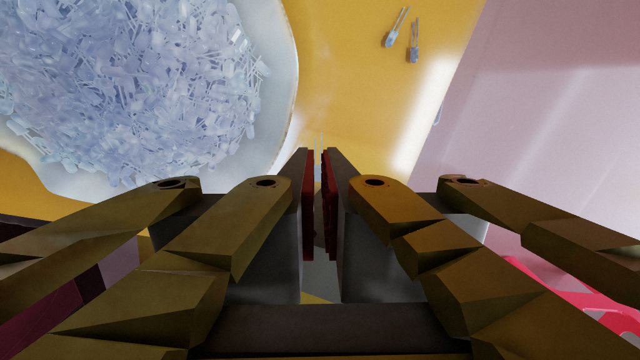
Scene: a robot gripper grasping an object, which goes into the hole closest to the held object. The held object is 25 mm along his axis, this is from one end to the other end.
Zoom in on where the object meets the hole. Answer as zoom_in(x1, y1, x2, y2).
zoom_in(220, 110, 390, 280)
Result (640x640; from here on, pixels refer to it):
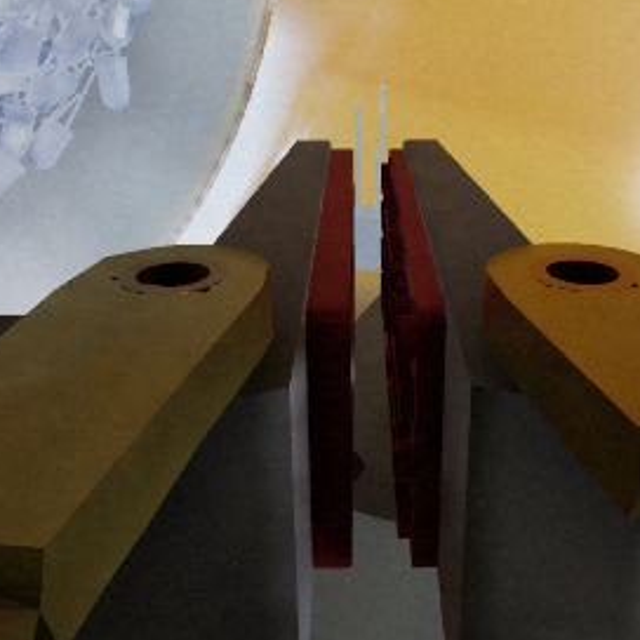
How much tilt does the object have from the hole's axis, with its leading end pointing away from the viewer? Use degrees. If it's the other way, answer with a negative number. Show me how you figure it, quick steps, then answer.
Leading end at (365, 269)
20 mm back along its center line: (370, 126)
If it were straight, that would be at (368, 126)
The difference has a component of 0.4 px toward the viewer
At about 1.86 px/mm, that's 0.4 / 1.86 = 0.2 mm
Its rear end leans asin(0.2 / 20) = 1° that way, so its leading end points away from the viewer
Answer: 1
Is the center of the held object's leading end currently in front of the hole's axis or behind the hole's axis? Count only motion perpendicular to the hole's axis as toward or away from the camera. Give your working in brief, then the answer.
Leading end at (365, 269), hole at (334, 466)
Gap along the axis ≈ 29.5 mm
Pushed straight in, it lands at (362, 447)
Its miss has a component of 18.9 px away from the viewer
Scale that way ≈ 4.1 px/mm
Offset = 18.9 / 4.1 = 4.6 mm
Answer: Behind
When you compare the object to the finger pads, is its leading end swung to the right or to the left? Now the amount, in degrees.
2° left
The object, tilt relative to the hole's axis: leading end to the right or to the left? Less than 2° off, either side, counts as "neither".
neither
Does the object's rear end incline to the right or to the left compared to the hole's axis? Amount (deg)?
1° right
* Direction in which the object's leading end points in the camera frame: [-0.03, 0.92, 0.40]
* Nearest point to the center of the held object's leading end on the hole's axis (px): (334, 283)
